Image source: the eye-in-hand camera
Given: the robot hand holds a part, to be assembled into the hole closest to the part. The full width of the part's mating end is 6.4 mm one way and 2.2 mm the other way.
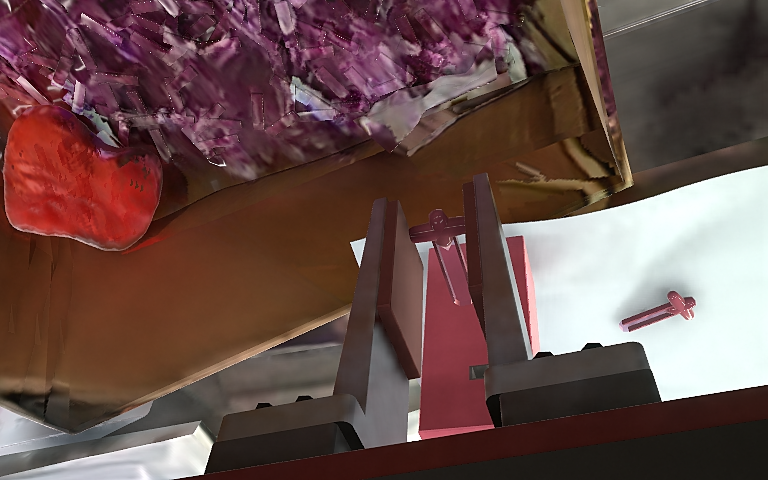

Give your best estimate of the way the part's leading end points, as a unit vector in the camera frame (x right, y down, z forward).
[0.31, 0.80, 0.52]
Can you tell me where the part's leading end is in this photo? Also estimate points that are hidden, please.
[465, 303]
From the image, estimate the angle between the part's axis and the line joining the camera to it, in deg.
52
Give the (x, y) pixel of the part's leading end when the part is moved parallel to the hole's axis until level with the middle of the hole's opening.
[489, 375]
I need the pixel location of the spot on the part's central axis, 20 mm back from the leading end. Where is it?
[446, 246]
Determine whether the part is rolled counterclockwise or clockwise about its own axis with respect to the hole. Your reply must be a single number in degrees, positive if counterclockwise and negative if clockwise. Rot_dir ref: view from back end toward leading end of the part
1
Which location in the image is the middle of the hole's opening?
[485, 371]
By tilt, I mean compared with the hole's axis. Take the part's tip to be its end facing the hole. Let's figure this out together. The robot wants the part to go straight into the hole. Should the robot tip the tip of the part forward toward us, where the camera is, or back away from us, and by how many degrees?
Back away from us, 9 degrees.
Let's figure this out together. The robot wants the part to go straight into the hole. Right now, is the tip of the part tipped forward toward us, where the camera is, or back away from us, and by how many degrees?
Forward toward us, 9 degrees.
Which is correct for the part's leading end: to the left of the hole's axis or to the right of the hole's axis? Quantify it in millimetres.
0.7 mm right
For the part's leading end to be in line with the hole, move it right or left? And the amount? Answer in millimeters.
0.7 mm left
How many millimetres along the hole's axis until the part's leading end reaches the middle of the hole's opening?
34.6 mm
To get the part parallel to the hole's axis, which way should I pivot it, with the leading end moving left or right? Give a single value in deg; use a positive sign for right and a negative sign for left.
0
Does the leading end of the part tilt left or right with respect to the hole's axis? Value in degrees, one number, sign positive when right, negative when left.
0
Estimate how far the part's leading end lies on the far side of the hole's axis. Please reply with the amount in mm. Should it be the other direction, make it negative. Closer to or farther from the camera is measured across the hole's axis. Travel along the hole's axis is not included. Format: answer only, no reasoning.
-1.8
